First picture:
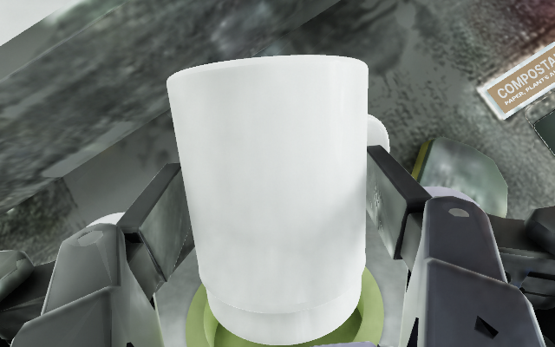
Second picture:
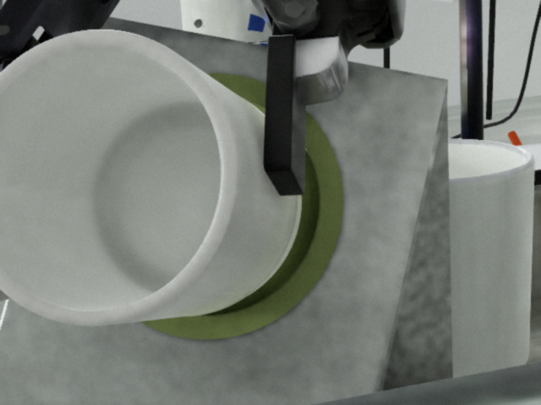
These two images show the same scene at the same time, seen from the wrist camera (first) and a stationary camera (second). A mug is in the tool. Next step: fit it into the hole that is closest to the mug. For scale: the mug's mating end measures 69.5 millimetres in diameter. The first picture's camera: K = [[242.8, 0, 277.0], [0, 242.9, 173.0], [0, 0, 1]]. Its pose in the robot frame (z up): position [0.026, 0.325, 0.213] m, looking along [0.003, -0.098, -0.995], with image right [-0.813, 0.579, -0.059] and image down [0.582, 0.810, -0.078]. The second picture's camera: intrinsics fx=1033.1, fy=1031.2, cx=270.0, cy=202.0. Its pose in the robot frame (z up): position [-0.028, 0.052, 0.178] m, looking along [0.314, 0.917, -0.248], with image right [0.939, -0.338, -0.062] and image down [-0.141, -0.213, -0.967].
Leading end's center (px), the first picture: (283, 279)
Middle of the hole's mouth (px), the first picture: (282, 292)
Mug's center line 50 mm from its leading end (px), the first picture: (275, 173)
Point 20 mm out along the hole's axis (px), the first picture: (275, 257)
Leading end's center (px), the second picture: (198, 202)
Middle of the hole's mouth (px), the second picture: (208, 203)
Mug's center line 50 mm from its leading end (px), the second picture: (143, 189)
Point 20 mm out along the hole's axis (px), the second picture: (193, 191)
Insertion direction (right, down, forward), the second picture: [0.16, 0.17, 0.97]
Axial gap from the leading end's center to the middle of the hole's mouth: 0.6 cm
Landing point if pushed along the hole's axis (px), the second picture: (202, 206)
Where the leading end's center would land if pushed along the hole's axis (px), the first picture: (285, 290)

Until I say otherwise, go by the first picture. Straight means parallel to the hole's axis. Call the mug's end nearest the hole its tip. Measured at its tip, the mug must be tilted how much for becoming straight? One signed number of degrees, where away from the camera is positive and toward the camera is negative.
+5°

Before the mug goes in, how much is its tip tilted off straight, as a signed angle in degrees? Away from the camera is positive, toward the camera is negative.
-5°

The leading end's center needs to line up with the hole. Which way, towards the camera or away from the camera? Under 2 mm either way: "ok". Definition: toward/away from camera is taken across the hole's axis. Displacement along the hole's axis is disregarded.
ok

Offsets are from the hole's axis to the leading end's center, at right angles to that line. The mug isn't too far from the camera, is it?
Yes, it is.

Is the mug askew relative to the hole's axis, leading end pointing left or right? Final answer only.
Left

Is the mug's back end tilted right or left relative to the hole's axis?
Right
